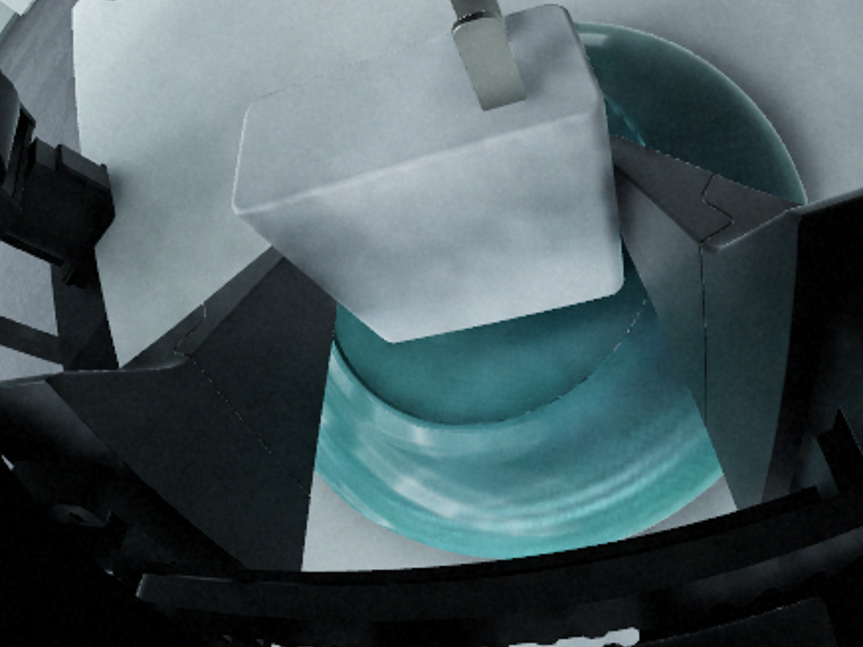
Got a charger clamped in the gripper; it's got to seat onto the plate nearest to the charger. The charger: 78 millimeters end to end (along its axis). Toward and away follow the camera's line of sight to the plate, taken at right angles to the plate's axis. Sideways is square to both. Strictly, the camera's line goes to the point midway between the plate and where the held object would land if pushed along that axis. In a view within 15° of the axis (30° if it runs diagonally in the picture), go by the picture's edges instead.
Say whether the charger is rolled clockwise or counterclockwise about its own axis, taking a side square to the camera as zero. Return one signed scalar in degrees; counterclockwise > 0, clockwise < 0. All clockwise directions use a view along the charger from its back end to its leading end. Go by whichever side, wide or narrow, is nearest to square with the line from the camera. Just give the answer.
-18

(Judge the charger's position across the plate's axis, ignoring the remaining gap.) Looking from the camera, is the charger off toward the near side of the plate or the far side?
Near side

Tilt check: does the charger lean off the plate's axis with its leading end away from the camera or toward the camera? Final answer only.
Away

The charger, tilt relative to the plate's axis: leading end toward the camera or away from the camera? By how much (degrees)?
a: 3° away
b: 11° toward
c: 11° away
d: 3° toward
a

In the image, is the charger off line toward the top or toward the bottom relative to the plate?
Toward the bottom

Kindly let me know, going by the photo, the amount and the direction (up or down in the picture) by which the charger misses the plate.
Down, 5.1 mm

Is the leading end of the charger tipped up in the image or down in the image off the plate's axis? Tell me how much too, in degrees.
10° down

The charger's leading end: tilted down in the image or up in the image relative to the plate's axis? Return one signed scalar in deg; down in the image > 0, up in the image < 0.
+10

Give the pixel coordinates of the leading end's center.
(493, 272)

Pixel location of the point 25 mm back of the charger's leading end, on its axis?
(464, 220)

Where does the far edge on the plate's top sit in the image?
(367, 141)

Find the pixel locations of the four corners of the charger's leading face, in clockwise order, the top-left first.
(378, 253), (601, 197), (627, 292), (382, 346)

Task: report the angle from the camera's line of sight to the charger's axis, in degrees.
28

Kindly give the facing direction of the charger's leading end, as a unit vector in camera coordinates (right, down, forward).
[0.32, 0.51, 0.80]

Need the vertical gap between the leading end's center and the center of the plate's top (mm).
9.2

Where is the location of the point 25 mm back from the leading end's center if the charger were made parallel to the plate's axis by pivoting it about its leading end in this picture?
(445, 233)

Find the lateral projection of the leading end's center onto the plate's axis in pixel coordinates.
(462, 218)

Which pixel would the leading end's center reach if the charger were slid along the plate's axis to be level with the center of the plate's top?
(508, 283)
